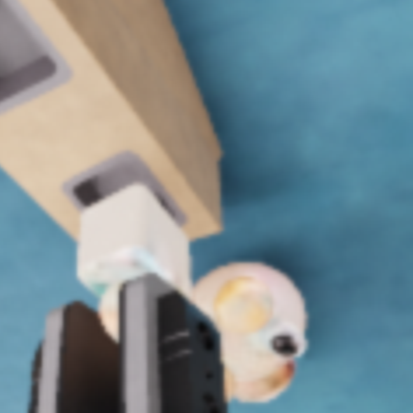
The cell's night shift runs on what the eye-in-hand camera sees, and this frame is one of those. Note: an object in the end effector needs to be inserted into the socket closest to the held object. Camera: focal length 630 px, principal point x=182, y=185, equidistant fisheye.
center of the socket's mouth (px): x=121, y=203
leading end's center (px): x=133, y=224
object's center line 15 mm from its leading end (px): x=131, y=272
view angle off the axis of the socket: 51 deg
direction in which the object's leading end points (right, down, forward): [-0.02, -0.75, 0.67]
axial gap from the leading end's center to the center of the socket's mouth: 22 mm
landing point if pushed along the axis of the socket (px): x=136, y=162
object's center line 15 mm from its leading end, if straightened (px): x=131, y=273
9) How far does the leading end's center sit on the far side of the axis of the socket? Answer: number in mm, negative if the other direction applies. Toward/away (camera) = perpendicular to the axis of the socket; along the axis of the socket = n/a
-19
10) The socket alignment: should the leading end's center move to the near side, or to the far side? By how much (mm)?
far side, 19 mm
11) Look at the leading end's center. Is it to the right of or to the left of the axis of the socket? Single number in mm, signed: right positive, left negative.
4
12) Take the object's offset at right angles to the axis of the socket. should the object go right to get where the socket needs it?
no
